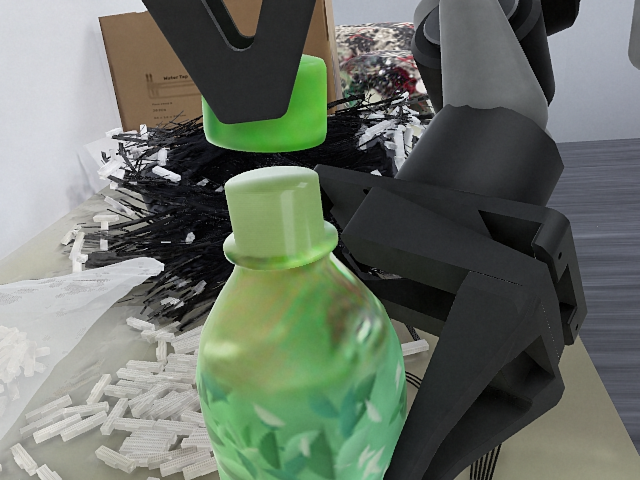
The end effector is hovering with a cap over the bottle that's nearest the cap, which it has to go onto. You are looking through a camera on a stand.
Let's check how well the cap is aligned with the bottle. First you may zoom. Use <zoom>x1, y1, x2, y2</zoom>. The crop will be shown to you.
<zoom>210, 70, 390, 250</zoom>
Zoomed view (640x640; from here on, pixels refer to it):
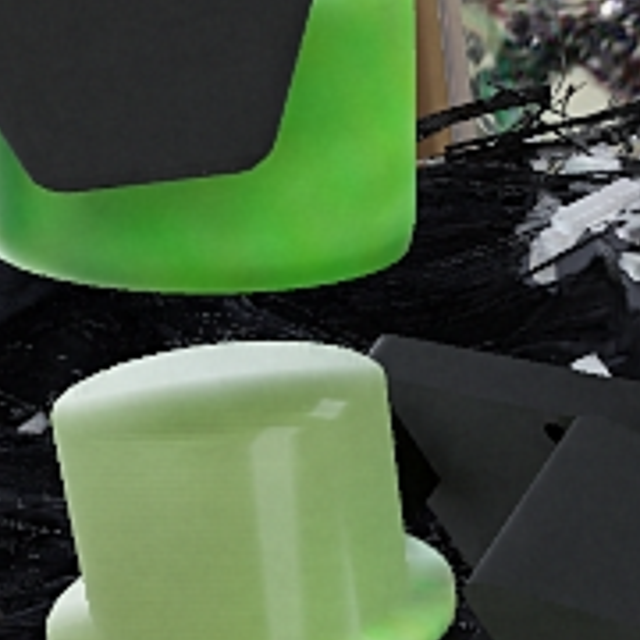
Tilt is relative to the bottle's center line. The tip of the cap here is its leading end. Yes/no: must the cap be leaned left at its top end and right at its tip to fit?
yes
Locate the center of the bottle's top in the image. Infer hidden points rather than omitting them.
(218, 391)
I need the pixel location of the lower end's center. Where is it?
(199, 236)
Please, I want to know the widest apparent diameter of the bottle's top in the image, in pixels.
336 px
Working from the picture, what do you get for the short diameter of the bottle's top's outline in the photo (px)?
102 px
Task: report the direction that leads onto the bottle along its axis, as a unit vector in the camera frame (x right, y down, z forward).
[0.10, 0.91, 0.41]
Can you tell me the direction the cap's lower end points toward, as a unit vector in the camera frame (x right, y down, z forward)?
[-0.03, 0.91, 0.41]
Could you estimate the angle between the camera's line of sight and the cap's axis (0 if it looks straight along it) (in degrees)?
76 degrees
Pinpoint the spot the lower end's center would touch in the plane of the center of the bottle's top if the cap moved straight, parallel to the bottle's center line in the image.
(221, 388)
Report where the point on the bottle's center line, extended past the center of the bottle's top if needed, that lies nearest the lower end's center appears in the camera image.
(196, 239)
